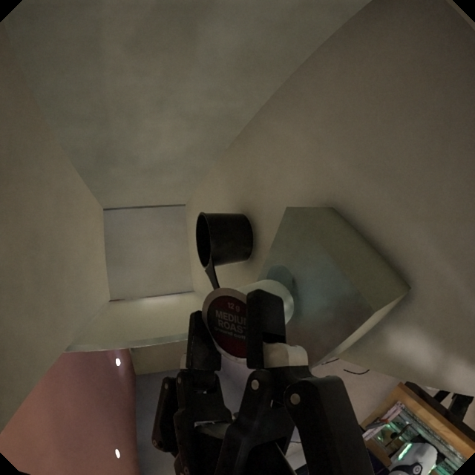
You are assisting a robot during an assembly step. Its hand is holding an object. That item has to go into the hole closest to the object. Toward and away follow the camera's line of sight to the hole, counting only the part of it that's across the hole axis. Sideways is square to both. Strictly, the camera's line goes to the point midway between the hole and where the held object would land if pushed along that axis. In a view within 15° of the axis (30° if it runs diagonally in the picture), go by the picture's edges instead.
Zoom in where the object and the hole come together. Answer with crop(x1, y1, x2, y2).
crop(170, 190, 320, 340)
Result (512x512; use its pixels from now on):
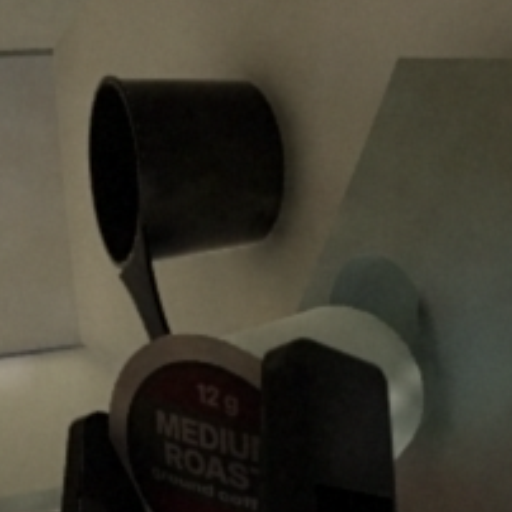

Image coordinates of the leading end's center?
[347, 385]

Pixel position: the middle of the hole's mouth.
[377, 347]

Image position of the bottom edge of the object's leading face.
[374, 461]

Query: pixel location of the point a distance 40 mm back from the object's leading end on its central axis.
[231, 461]

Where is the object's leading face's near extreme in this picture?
[418, 359]

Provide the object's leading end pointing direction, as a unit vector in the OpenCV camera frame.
[0.61, -0.10, 0.79]

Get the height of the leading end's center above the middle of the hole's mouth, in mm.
8.8 mm

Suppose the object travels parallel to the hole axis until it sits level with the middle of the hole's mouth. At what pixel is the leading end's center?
[381, 376]

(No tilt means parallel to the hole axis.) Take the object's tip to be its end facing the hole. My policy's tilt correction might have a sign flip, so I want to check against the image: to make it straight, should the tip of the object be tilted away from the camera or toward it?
The tip should be tilted toward the camera.

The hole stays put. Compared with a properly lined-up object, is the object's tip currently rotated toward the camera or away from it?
The tip is rotated 26° away from the camera.

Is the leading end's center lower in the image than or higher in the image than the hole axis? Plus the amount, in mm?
Lower, 6.4 mm

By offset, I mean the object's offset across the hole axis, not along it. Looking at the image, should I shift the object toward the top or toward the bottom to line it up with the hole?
Shift it toward the top of the image.

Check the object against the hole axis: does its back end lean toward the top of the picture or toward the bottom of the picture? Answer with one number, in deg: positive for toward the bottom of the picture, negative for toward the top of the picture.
11

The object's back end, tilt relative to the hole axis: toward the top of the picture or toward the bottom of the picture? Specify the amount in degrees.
Down, 11°

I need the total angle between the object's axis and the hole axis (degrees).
28°
